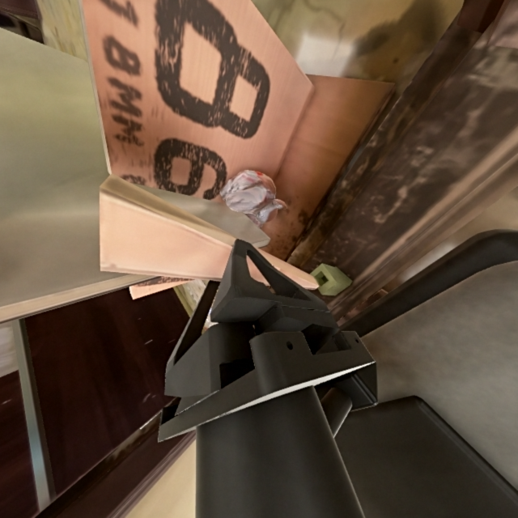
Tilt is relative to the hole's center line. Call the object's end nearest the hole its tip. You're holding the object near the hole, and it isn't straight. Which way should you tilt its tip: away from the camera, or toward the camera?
away

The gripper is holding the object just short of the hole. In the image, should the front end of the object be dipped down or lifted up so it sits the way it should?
up

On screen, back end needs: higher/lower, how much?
Lower, 3°

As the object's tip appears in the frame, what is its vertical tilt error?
Tip tilted down

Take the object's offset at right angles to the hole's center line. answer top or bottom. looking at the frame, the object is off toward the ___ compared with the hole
bottom

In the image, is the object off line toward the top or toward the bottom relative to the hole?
Toward the bottom

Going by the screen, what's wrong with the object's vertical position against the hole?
It's low
